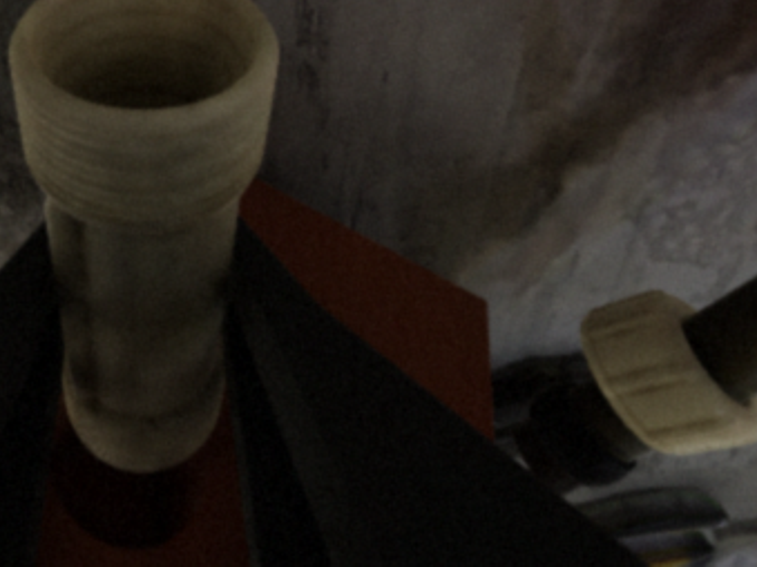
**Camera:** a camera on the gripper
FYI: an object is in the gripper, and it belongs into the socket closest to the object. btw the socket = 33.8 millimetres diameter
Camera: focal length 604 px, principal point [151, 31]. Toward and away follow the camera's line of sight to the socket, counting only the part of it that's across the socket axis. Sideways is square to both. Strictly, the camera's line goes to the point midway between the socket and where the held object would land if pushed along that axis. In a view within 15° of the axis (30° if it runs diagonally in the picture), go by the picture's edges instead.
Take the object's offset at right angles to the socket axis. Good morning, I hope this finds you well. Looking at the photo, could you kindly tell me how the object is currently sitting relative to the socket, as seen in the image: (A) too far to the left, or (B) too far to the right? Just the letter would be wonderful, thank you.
A
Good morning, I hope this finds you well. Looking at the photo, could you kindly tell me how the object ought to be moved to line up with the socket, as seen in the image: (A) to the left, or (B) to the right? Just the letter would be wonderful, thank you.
B
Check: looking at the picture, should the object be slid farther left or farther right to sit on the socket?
Farther right
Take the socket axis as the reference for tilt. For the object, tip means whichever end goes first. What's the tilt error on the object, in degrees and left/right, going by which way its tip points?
10.3° right
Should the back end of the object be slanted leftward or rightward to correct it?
It should be slanted rightward.
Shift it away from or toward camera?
Toward
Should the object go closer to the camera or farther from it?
Closer
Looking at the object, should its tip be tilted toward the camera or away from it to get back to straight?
toward
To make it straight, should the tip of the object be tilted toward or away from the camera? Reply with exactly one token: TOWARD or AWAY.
TOWARD
